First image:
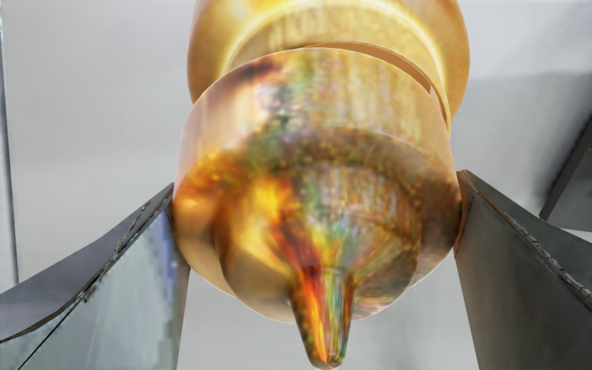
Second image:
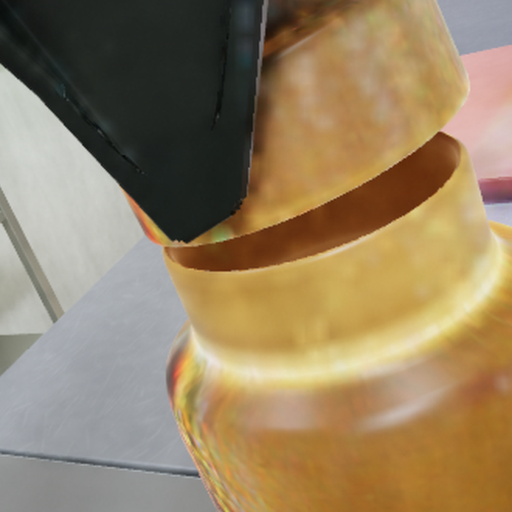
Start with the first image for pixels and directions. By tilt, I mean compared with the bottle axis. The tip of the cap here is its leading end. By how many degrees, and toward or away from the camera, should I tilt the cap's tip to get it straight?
6 degrees, away from the camera.
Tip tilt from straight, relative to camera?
6° toward the camera.
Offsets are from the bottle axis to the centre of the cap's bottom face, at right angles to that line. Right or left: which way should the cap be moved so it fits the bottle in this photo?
right
